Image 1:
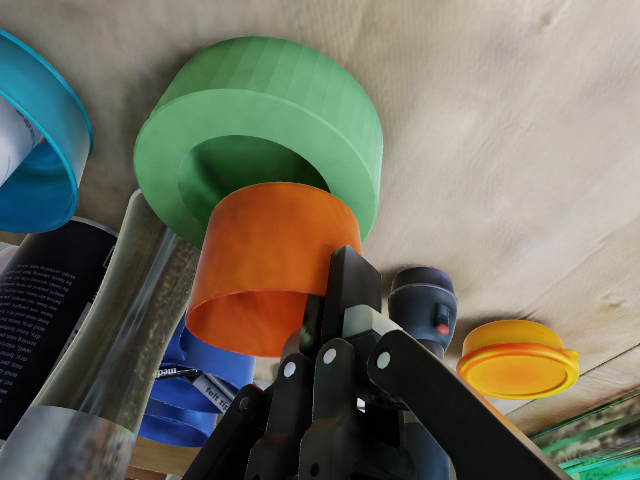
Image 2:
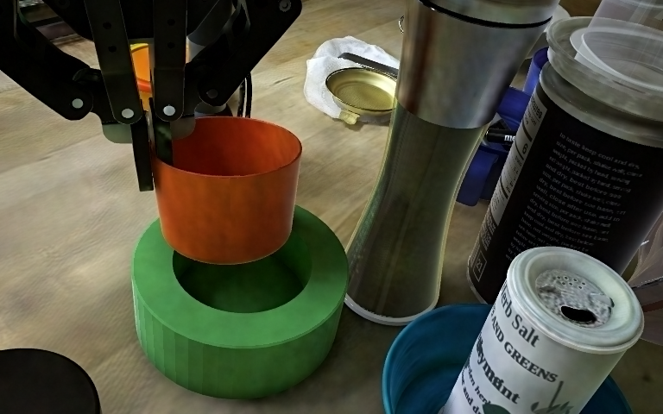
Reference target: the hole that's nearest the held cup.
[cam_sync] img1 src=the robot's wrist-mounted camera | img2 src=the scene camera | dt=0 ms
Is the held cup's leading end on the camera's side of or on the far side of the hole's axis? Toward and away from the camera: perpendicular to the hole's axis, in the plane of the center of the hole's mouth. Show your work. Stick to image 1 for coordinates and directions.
Image 1: leading end at (284, 223), hole at (255, 200)
Image 2: leading end at (227, 232), hole at (243, 259)
Let g be the gap along the axis, d the offset away from image 1's camera, and s the offset to the right in image 1
s ≈ 15.7 mm
In image 1 it looks 5.4 mm out along the axis: 0.74 g + 0.68 d - 0.04 s = 5.4
In image 2 it looks -9.4 mm across the axis (right is positive): 0.7 d - 0.72 s = -9.4
Solving: g = 5.6 mm, d = 2.7 mm
Answer: Far side
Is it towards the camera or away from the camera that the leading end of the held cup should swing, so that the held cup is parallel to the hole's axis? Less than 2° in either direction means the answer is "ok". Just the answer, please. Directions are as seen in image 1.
Away
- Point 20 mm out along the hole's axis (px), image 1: (243, 233)
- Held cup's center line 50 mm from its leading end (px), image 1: (278, 328)
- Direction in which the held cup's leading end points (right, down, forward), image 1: [0.01, -0.85, 0.53]
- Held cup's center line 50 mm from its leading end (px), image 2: (227, 144)
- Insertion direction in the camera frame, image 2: [-0.15, 0.76, 0.63]
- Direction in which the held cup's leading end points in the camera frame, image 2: [-0.08, 0.87, 0.49]
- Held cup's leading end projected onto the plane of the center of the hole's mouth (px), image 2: (227, 240)
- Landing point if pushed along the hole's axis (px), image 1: (287, 214)
